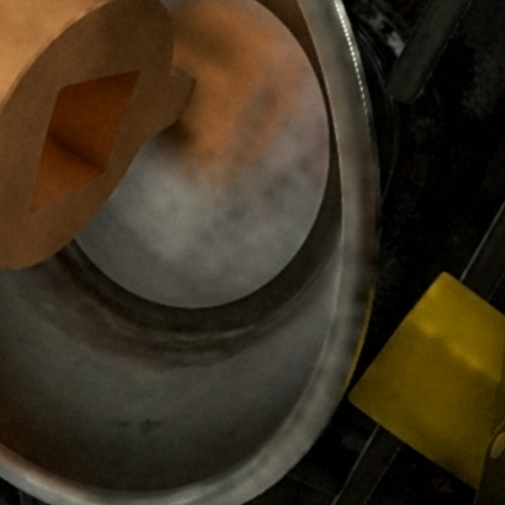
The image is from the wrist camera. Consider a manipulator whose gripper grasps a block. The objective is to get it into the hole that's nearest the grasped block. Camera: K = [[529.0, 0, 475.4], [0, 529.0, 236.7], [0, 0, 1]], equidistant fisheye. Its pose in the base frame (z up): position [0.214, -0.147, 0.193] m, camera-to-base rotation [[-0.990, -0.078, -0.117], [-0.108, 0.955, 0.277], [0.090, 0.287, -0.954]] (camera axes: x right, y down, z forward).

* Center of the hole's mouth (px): (84, 137)
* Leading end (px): (396, 332)
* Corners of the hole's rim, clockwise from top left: (59, 87), (141, 69), (103, 174), (28, 215)
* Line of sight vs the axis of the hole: 61.7 degrees
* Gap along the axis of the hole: 84 mm
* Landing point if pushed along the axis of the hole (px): (92, 143)
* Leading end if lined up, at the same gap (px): (400, 334)
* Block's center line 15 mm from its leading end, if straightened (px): (452, 362)

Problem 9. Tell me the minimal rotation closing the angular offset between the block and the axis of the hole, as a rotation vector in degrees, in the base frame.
[-7, -13, 3]

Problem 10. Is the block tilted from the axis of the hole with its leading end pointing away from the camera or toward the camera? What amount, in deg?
12.0 degrees away

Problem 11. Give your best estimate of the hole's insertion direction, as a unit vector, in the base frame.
[0.89, -0.46, 0.00]

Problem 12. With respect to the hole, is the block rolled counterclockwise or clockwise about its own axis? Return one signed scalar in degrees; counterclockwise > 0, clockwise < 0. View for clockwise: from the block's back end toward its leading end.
2.0

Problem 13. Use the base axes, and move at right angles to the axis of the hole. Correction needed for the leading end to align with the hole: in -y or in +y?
-y

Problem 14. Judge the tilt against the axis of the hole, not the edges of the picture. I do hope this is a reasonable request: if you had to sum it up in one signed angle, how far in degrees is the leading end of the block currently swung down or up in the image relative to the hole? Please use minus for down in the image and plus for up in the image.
+8.3°

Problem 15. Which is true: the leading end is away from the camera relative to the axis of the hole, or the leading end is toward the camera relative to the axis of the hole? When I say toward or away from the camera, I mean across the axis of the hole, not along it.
Away

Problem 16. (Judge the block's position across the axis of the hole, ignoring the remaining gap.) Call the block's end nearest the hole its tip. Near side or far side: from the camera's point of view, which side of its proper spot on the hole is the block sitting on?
Far side

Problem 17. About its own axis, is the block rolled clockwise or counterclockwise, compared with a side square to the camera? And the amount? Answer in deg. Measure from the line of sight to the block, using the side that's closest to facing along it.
32.5 degrees counterclockwise
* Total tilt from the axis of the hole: 14.6 degrees
